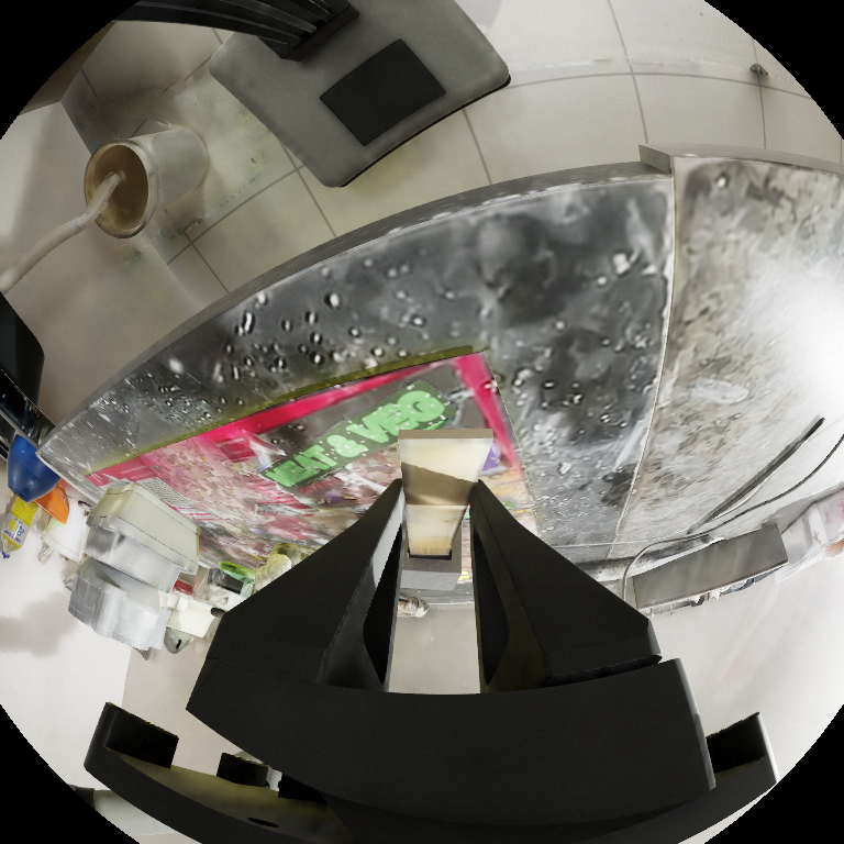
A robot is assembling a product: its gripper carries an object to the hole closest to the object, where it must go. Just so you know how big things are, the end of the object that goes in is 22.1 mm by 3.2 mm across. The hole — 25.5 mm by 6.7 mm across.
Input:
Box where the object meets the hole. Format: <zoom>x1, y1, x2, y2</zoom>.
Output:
<zoom>350, 480, 480, 610</zoom>
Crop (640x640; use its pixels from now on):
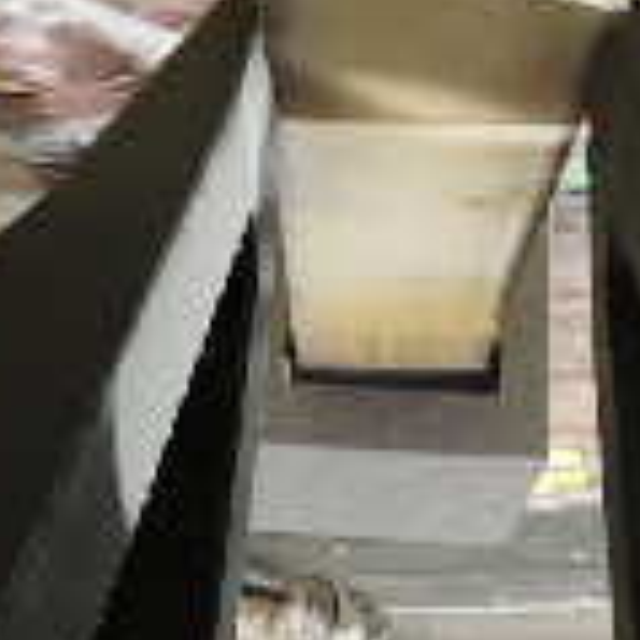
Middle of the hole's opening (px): [392, 362]
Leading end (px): [390, 355]
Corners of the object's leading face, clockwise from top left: [297, 340], [484, 343], [484, 369], [296, 367]
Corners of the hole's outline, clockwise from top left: [286, 328], [501, 341], [499, 394], [282, 381]
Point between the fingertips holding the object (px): [433, 63]
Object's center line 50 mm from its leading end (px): [404, 240]
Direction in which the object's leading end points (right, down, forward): [0.00, 0.55, 0.84]
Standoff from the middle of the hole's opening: 3 mm
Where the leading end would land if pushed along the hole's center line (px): [389, 362]
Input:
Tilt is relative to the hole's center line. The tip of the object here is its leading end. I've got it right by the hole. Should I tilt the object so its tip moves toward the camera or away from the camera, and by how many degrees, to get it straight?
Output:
Tip toward the camera, 6°
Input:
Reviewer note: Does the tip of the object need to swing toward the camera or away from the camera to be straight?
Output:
The tip needs to swing 6° toward the camera.
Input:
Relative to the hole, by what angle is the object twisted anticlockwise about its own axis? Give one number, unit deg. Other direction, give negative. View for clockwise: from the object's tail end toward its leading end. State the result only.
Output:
3
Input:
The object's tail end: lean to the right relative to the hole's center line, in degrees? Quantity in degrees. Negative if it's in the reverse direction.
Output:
0
